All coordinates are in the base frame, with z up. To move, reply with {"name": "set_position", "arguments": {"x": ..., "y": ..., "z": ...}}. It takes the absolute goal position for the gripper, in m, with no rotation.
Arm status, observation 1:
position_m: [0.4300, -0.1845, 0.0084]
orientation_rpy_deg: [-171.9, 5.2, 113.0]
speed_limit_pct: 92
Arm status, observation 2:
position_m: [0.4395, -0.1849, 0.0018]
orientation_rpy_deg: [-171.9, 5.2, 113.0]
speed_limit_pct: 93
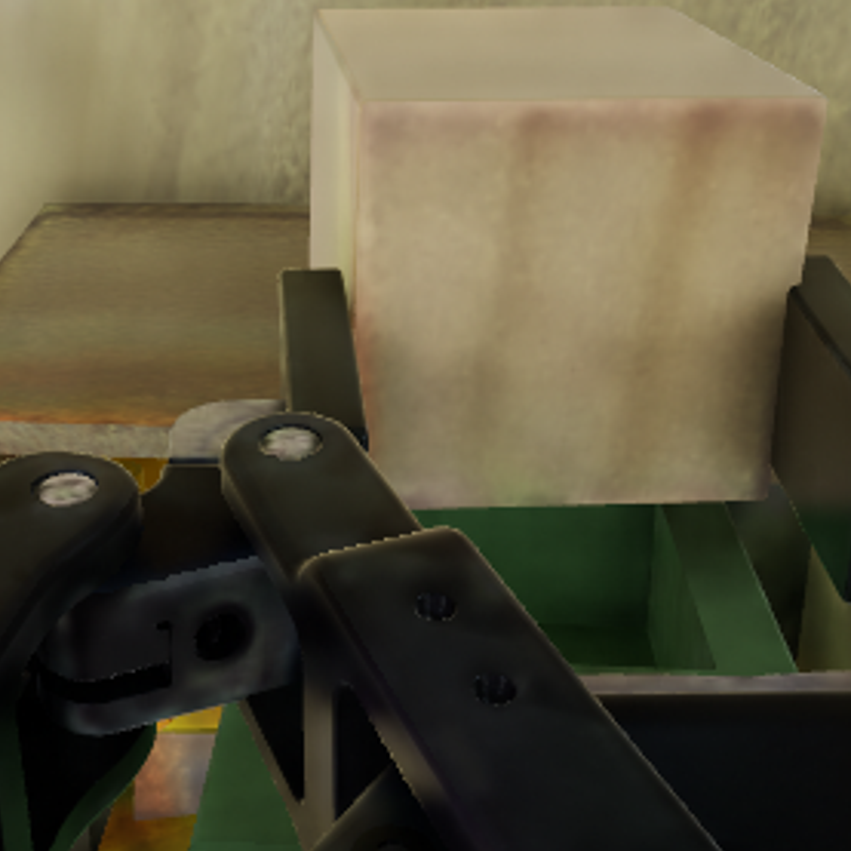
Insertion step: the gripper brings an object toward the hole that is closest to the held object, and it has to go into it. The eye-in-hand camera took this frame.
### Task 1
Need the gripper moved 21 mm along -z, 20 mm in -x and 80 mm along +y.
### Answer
{"name": "set_position", "arguments": {"x": 0.4195, "y": -0.1049, "z": -0.0192}}
